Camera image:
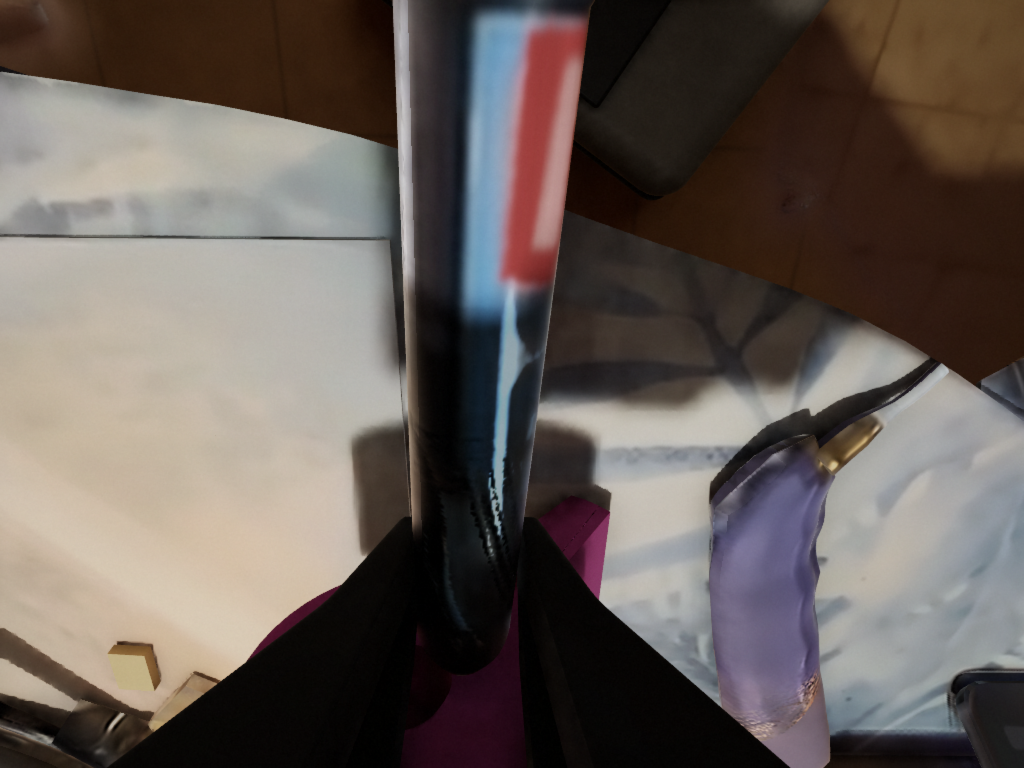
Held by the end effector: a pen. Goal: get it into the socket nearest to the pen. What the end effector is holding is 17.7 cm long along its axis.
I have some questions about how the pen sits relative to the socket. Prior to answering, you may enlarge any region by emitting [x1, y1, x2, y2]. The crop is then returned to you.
[260, 198, 830, 768]
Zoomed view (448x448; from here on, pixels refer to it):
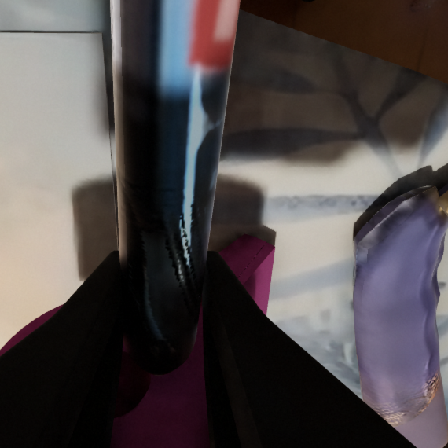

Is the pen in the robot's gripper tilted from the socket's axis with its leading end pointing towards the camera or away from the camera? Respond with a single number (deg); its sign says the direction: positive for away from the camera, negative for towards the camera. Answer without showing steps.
8

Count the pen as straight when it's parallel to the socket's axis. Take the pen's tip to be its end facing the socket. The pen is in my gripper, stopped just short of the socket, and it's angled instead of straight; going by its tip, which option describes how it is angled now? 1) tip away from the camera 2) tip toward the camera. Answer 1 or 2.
1
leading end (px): (158, 348)
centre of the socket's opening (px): (112, 382)
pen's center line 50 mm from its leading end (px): (161, 192)
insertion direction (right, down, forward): [-0.04, 0.90, 0.43]
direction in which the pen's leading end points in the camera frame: [-0.06, 0.83, 0.55]
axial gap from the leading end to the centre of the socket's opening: 12 mm
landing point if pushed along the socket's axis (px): (158, 381)
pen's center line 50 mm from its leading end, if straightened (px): (159, 171)
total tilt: 8 deg
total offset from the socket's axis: 12 mm
